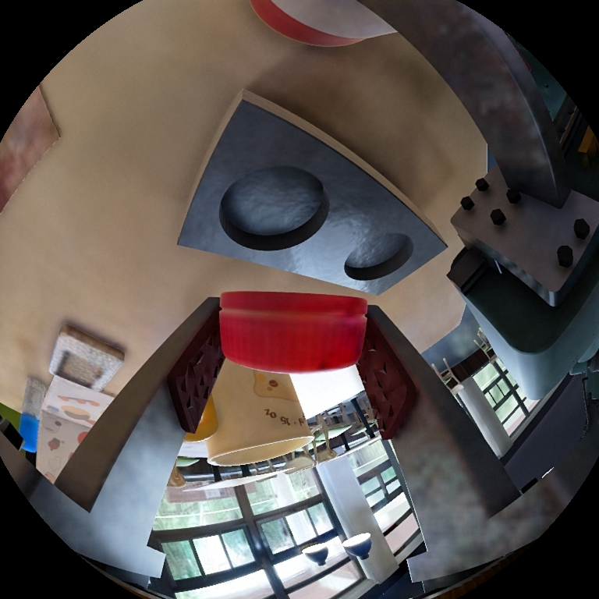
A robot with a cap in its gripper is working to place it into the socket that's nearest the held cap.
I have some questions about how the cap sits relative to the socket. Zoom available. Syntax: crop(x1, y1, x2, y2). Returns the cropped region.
crop(30, 110, 390, 470)
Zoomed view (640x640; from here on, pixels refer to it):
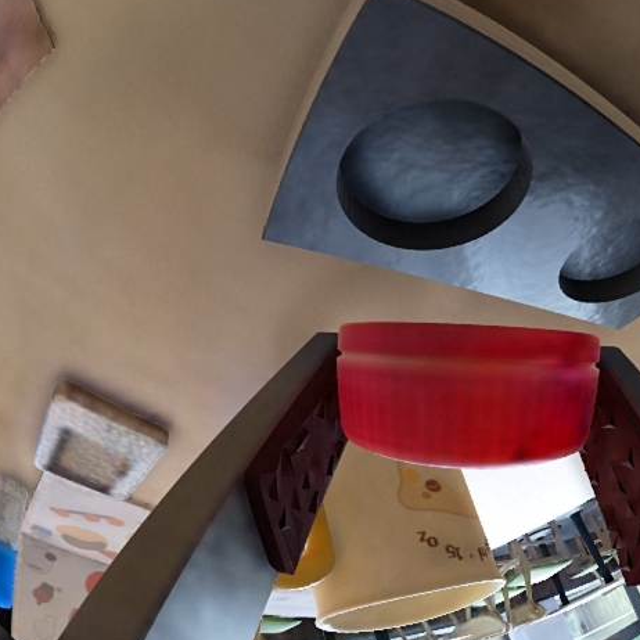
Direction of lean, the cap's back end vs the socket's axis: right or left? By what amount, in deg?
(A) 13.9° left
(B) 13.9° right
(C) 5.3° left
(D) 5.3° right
A
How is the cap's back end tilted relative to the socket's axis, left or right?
left
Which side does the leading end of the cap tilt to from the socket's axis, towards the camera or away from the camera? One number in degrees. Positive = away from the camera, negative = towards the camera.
-26.5
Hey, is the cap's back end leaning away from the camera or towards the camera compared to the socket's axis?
away
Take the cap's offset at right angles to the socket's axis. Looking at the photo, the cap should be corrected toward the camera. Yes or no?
No
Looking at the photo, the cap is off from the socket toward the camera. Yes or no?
Yes
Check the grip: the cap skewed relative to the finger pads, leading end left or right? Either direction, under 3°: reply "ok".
ok
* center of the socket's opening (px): (436, 185)
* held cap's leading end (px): (469, 331)
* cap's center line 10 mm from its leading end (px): (466, 394)
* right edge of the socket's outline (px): (533, 169)
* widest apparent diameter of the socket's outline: 198 px
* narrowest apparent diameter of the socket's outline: 149 px
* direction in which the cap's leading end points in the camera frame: [0.05, -1.00, 0.03]
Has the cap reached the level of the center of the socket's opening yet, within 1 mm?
no
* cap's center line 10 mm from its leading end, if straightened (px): (481, 389)
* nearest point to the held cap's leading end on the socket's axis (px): (465, 339)
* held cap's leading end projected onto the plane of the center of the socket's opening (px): (438, 177)
